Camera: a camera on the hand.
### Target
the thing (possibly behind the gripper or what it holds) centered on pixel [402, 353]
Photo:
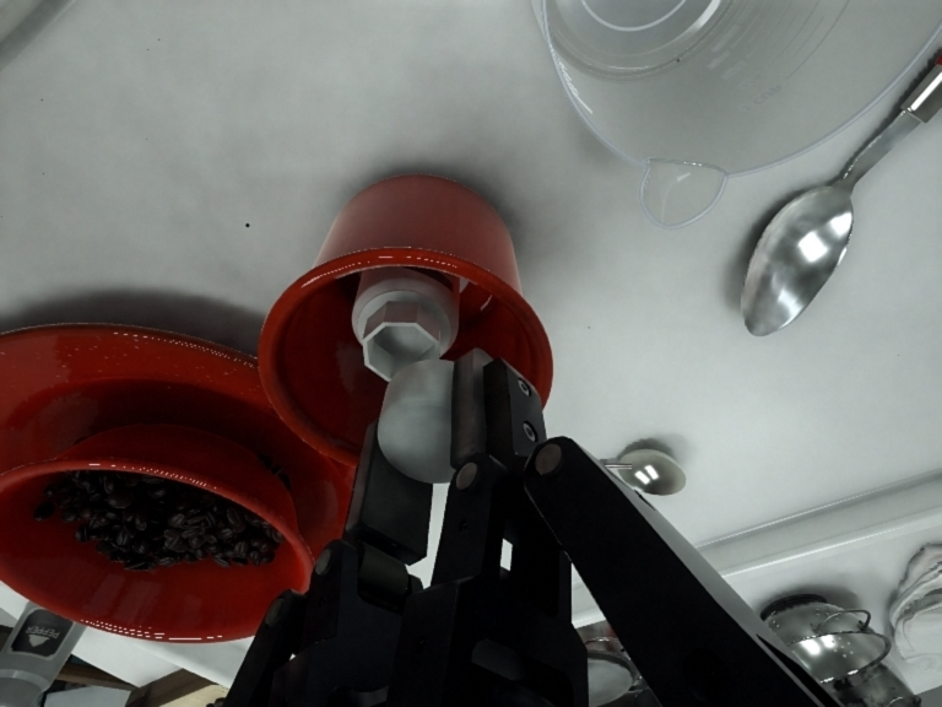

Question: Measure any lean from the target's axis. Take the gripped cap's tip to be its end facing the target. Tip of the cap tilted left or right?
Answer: Right
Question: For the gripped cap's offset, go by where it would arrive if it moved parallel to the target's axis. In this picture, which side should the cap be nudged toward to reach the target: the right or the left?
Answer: It should be nudged toward the left.
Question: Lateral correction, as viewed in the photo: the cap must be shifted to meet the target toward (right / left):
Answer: Left
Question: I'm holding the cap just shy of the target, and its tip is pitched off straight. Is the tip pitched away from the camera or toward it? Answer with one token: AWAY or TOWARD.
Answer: AWAY
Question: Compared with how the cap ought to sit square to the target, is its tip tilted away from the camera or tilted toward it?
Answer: Away from the camera
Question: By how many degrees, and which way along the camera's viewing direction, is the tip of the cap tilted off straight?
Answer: 4° away from the camera
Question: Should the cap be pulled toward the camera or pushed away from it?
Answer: pushed
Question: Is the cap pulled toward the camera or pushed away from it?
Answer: pulled
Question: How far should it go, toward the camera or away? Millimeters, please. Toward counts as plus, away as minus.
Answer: -5.3 mm
